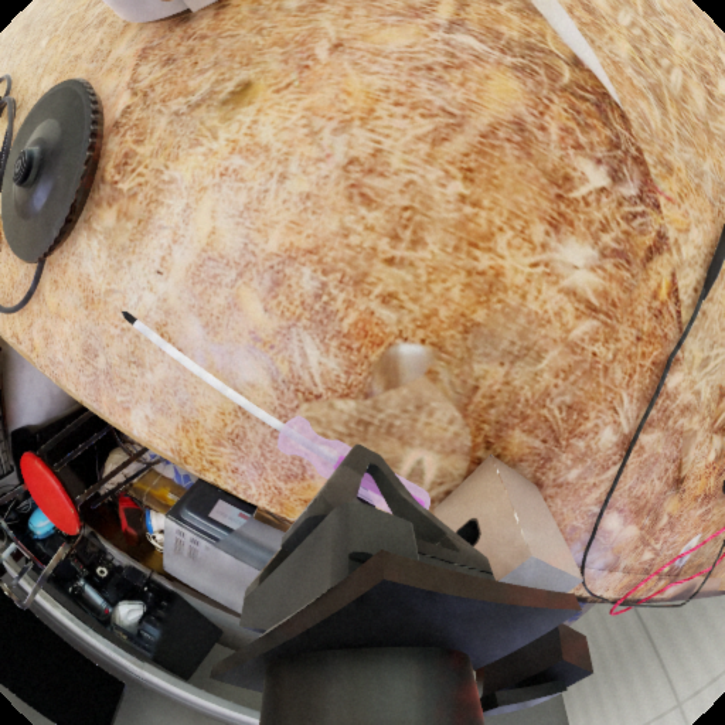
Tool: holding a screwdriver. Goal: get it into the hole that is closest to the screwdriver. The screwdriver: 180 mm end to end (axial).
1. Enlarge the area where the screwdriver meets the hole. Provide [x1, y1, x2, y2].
[330, 450, 480, 600]
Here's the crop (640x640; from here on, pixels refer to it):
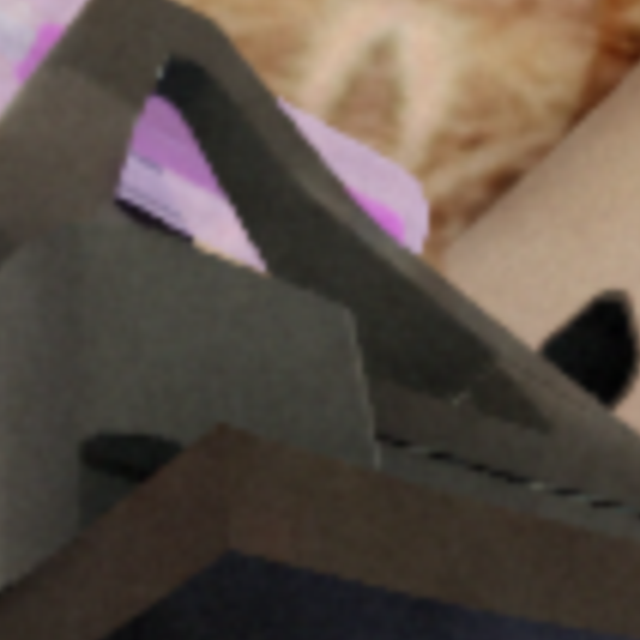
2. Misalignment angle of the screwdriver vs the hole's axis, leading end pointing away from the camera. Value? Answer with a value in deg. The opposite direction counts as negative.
1
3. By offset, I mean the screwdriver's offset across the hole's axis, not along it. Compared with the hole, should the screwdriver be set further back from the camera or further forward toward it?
Further forward
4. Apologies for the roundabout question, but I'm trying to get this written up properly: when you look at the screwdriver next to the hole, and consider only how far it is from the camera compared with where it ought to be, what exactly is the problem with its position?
It's too far from the camera
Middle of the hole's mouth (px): [580, 369]
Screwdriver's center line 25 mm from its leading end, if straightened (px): [226, 153]
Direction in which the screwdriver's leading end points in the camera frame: [0.83, 0.55, 0.11]
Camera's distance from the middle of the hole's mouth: 18.5 cm
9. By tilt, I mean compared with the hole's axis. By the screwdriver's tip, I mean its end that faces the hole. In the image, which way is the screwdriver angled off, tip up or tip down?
Tip up
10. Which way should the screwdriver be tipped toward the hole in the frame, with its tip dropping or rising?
dropping
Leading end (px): [396, 252]
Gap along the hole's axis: 28.1 mm
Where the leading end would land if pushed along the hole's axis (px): [565, 344]
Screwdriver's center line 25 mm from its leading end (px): [224, 160]
